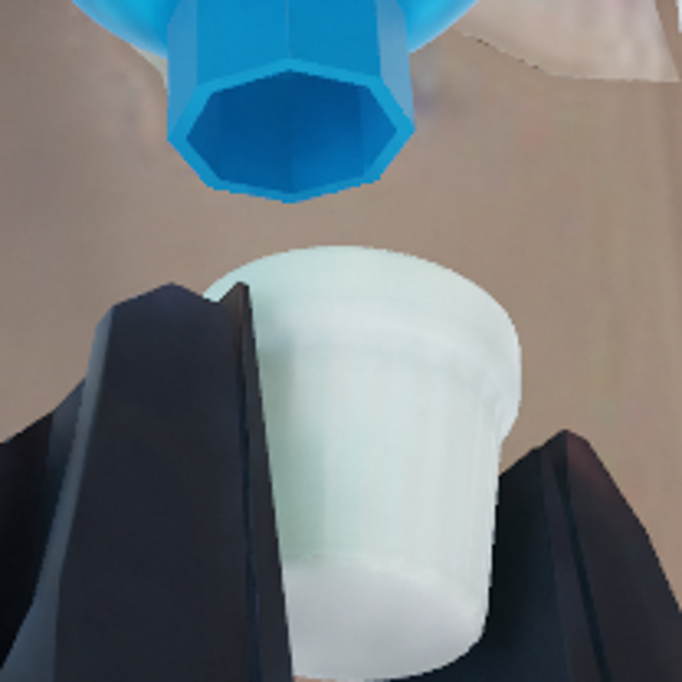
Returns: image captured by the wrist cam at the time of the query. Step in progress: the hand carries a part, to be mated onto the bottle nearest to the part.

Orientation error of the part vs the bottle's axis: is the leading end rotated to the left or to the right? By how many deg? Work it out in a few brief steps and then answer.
Leading end at [352, 338]
20 mm back along its center line: [339, 577]
If it were straight, that would be at [367, 586]
The difference has a component of 28.2 px to the left
At about 14.12 px/mm, that's 28.2 / 14.12 = 2.0 mm
Its rear end leans asin(2.0 / 20) = 6° that way, so its leading end points to the right
So: 6° right
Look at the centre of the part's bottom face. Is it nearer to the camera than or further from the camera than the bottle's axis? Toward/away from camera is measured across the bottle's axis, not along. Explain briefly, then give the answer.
Leading end at [352, 338], bottle at [291, 134]
Gap along the axis ≈ 18.3 mm
Pushed straight on, it lands at [340, 147]
Its miss has a component of 15.4 px further from the camera
Scale that way ≈ 6.91 px/mm
Offset = 15.4 / 6.91 = 2.2 mm
So: Further
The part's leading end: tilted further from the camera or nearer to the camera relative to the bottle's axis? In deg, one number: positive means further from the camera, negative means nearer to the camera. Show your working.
If it were straight, the part would be seen about 61° from end-on
It's seen about 57° from end-on
Its rear end leans 61 - 57 = 4° nearer to the camera, so its leading end points further from the camera
So: 4
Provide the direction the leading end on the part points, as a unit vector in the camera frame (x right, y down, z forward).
[0.08, -0.77, 0.63]
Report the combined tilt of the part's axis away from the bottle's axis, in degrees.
7
